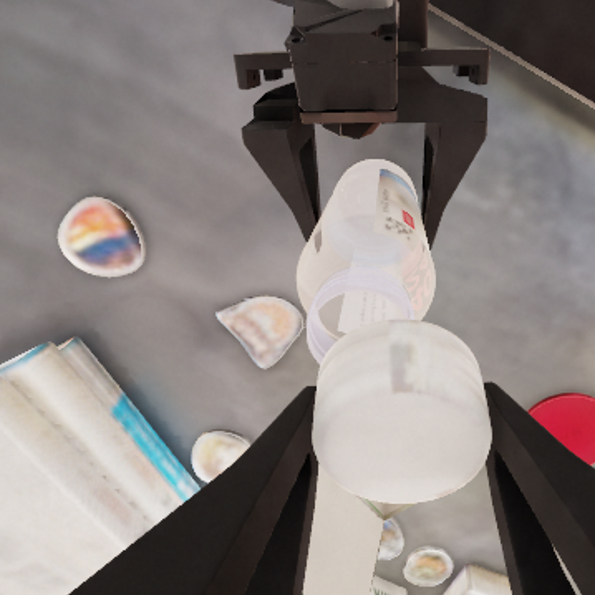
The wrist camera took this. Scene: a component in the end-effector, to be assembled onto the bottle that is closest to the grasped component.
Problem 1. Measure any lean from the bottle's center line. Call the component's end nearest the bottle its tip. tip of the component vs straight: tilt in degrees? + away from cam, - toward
-7°

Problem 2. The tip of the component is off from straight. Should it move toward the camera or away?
away

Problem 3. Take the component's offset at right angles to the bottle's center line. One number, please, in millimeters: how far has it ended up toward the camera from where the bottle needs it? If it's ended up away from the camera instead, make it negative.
+4.1 mm

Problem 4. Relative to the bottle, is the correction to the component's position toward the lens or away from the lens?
Away from the lens
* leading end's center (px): [399, 381]
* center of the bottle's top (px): [359, 336]
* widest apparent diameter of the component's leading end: 161 px
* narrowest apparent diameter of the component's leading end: 121 px
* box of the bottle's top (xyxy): [305, 288, 413, 381]
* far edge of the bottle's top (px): [358, 382]
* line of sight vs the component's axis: 44°
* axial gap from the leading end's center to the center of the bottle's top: 26.8 mm
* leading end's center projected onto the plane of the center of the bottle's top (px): [397, 327]
